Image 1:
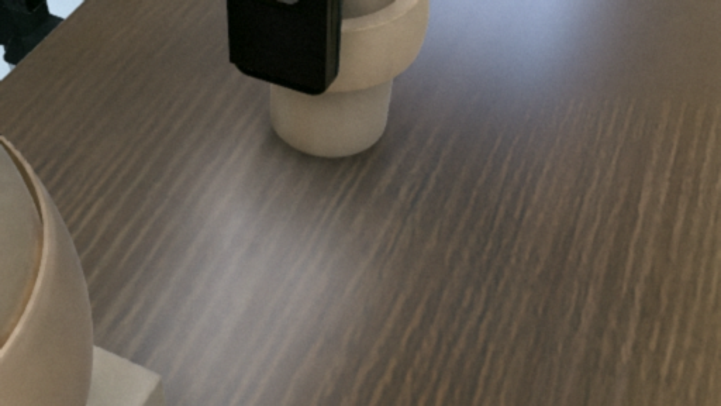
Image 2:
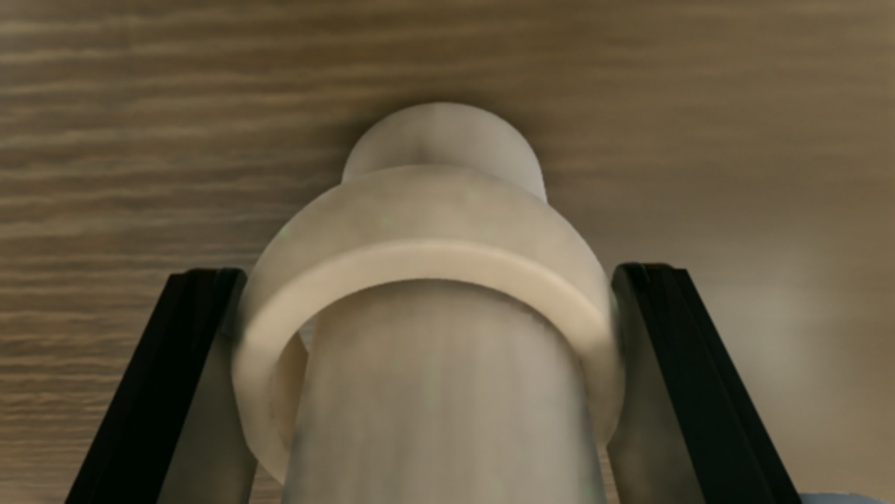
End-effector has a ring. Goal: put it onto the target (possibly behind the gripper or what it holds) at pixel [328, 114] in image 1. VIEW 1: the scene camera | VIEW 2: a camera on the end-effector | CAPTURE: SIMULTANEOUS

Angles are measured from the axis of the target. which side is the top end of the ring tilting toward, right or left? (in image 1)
left
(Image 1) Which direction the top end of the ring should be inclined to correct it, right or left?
It should be inclined to the right.
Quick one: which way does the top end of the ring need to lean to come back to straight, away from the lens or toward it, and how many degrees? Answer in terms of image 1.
Toward the lens, 3°
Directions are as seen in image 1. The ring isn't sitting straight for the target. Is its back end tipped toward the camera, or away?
Away
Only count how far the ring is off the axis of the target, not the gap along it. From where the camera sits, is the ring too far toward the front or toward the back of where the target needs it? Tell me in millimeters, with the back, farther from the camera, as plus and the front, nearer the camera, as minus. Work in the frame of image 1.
-2 mm
